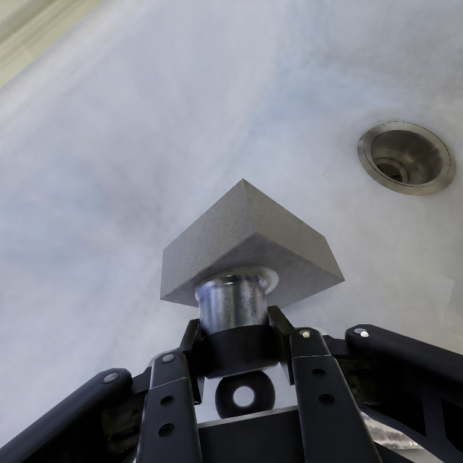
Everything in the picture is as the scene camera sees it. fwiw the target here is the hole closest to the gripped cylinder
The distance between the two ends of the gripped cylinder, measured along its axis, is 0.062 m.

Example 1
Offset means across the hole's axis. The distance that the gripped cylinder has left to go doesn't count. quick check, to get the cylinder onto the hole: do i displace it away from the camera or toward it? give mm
away from the camera, 6 mm

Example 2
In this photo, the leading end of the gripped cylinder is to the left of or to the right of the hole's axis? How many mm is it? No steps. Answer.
left, 4 mm

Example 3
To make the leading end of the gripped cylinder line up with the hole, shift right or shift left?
right
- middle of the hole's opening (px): (236, 288)
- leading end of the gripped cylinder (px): (231, 290)
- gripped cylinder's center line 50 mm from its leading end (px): (244, 395)
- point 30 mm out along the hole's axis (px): (244, 340)
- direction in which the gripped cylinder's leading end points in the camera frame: [-0.12, -0.81, 0.58]
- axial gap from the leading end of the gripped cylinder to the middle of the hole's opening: 3 mm
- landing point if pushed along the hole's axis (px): (230, 284)
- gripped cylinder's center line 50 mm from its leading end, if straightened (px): (244, 394)
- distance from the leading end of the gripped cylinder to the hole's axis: 7 mm
